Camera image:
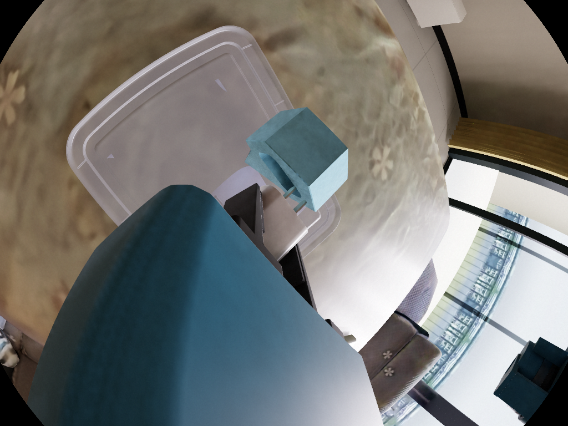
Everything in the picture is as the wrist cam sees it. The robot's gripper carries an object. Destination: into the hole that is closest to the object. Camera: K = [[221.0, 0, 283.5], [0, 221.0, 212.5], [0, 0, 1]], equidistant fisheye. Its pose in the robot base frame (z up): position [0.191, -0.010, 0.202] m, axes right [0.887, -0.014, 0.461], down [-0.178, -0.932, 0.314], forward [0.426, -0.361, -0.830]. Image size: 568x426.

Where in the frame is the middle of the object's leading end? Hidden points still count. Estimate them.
[300, 193]
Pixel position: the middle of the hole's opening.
[280, 175]
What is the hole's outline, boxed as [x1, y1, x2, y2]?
[259, 152, 301, 197]
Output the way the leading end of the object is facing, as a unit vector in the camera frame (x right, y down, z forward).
[0.70, -0.67, 0.26]
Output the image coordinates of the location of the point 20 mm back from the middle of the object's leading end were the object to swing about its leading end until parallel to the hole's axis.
[280, 213]
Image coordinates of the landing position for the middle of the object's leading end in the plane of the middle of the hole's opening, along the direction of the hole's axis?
[301, 192]
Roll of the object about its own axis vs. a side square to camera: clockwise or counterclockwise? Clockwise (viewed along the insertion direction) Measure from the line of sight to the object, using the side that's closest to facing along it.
clockwise
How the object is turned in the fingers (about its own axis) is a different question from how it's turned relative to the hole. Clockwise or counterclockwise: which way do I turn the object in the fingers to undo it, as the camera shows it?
clockwise
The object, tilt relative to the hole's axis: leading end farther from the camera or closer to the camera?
farther
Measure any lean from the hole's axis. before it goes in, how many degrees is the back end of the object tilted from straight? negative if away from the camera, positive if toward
+8°
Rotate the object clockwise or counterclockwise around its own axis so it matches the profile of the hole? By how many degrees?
12° clockwise
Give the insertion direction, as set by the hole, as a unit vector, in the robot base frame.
[0.80, 0.59, 0.00]
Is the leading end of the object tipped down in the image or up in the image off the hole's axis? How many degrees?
1° down
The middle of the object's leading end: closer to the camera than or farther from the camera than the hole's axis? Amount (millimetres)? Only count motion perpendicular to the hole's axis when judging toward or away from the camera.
Hard to tell from this view: probably between 16.0 mm closer and 3.0 mm closer. I'd look again from closer, or from another side.
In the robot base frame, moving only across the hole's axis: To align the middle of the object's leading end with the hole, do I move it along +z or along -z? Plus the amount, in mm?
19.7 mm -z
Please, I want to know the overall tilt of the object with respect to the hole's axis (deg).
8
